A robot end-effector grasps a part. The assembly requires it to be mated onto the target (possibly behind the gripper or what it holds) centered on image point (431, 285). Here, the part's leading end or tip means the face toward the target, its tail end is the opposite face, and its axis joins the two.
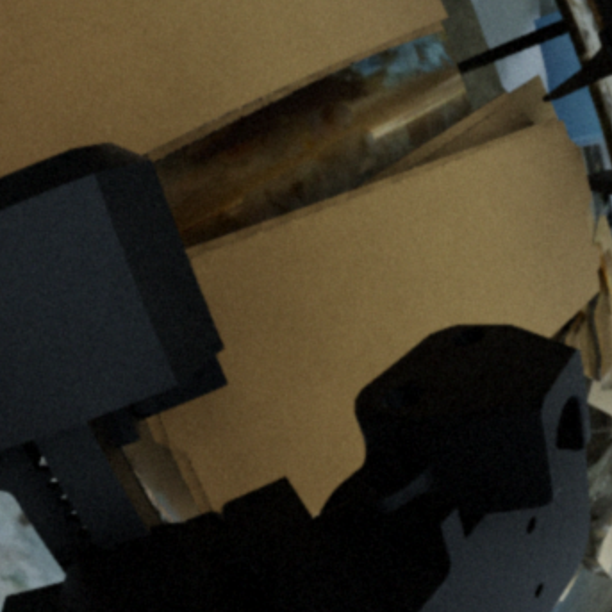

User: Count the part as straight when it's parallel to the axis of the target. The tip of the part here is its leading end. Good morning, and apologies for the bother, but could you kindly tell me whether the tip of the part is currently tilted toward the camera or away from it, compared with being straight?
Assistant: Away

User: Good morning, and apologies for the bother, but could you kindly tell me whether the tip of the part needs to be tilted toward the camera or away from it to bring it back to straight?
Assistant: Toward

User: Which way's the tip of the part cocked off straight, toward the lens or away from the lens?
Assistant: Away

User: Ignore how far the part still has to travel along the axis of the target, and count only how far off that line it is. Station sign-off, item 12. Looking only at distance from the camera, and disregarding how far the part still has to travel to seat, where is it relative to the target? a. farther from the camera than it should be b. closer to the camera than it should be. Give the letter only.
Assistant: b

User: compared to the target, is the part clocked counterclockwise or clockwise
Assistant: clockwise

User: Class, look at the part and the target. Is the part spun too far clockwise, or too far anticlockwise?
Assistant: clockwise

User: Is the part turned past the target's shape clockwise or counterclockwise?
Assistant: clockwise
